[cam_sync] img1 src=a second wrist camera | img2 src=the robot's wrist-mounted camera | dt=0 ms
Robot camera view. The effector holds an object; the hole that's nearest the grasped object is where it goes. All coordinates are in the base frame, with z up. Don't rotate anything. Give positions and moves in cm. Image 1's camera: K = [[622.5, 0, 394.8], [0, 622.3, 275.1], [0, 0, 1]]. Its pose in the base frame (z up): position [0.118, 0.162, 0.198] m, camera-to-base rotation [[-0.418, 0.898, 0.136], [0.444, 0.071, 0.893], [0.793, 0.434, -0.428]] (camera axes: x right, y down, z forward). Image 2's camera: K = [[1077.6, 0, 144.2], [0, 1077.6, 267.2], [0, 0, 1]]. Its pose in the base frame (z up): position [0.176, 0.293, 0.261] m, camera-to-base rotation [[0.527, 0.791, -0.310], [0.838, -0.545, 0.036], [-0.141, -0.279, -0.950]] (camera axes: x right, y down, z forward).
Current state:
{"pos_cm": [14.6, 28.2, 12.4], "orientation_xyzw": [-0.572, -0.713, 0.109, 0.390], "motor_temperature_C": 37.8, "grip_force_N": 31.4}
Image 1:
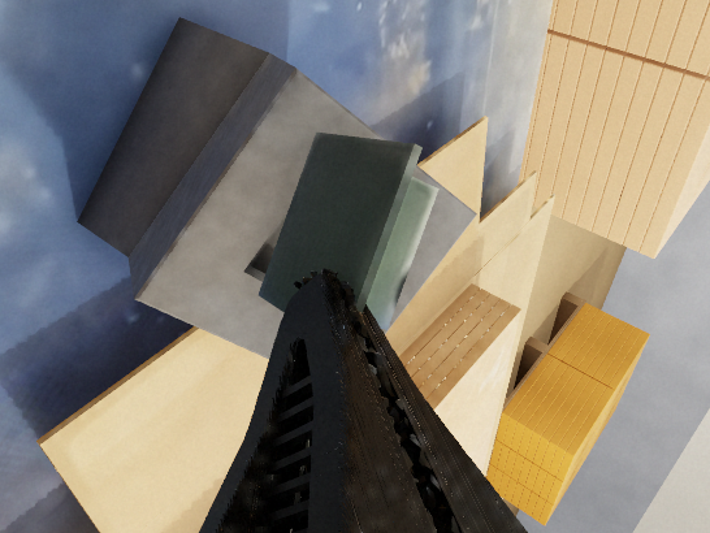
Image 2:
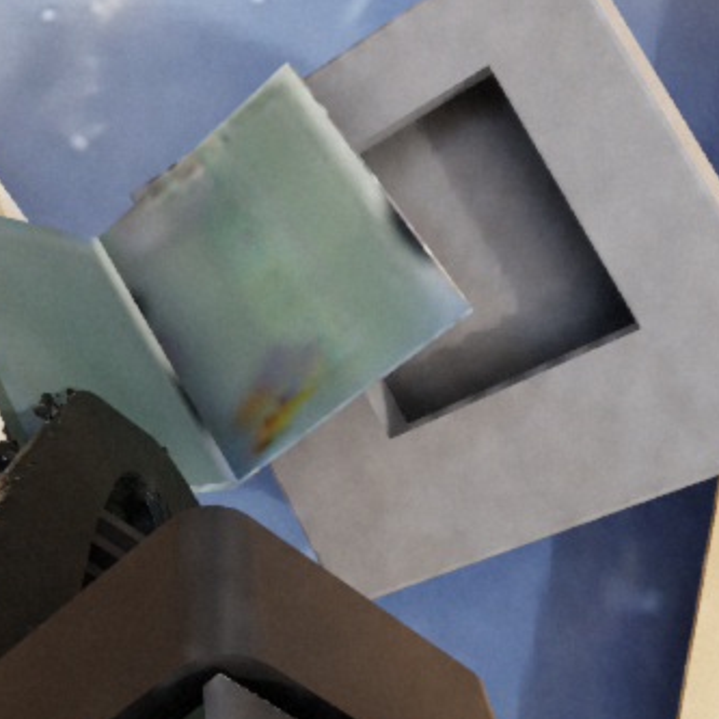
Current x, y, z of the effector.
[14.6, 28.2, 12.4]
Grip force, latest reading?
31.4 N
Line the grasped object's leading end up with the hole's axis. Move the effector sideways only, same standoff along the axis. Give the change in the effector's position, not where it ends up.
[1.2, 1.1, 0.6]
